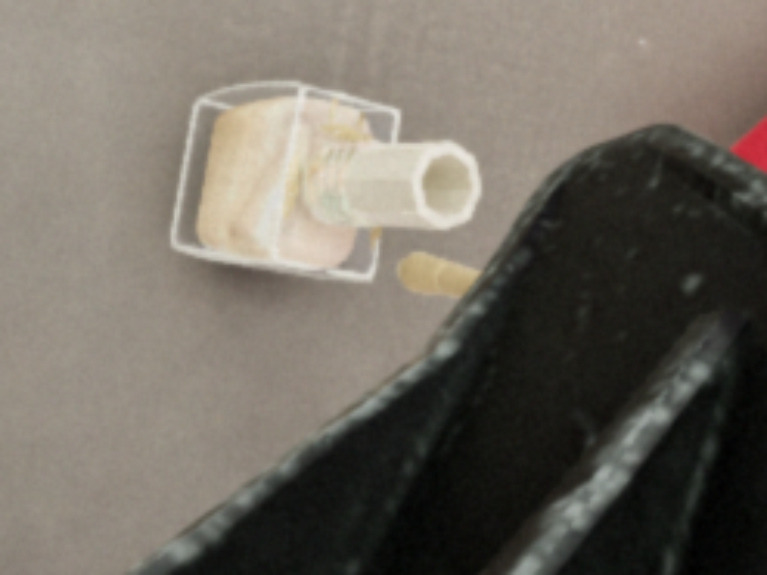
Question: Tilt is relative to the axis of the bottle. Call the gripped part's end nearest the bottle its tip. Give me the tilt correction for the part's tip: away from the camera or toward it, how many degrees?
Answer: Toward the camera, 5°

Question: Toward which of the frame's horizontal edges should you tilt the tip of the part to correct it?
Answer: Toward the bottom edge

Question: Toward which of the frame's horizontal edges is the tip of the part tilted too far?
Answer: Toward the top edge

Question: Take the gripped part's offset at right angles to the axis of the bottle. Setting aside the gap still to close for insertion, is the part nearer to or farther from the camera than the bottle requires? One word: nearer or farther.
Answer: nearer

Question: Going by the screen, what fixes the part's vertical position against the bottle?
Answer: Bring it higher

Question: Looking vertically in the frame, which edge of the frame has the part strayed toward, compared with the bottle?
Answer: The bottom edge

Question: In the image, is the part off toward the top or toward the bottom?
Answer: Bottom
